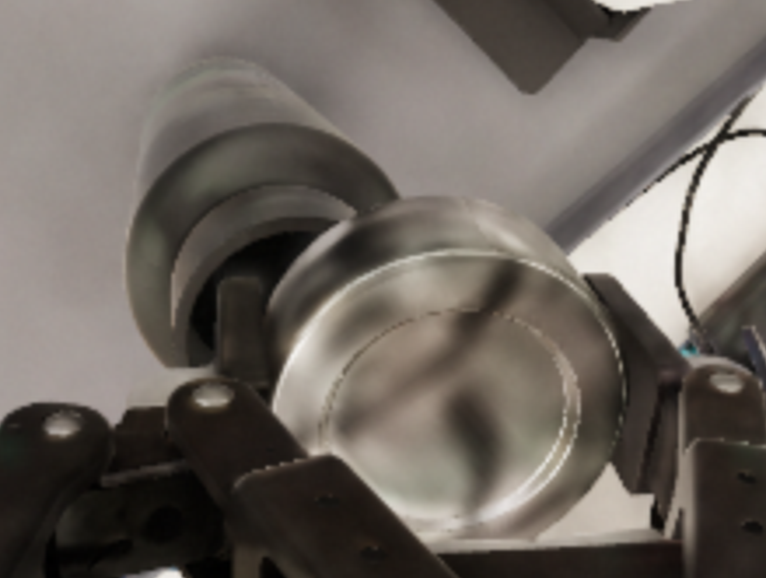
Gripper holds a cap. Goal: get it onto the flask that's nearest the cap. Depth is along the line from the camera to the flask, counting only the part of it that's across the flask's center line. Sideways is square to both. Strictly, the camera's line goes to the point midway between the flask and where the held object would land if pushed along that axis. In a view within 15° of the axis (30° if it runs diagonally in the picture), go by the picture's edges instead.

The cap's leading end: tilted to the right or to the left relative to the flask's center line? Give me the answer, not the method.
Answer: right

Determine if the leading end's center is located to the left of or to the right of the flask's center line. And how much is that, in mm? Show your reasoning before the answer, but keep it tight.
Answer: Leading end at (426, 354), flask at (298, 339)
Gap along the axis ≈ 28.9 mm
Pushed straight on, it lands at (388, 300)
Its miss has a component of 98.0 px to the right
Scale that way ≈ 5.12 px/mm
Offset = 98.0 / 5.12 = 19.1 mm
Answer: 19.1 mm right
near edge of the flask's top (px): (238, 231)
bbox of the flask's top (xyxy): [171, 215, 420, 452]
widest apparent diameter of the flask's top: 251 px
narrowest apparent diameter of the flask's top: 231 px
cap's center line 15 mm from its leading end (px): (443, 401)
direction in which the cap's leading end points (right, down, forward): [0.01, -0.43, 0.90]
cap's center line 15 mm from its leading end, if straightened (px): (450, 390)
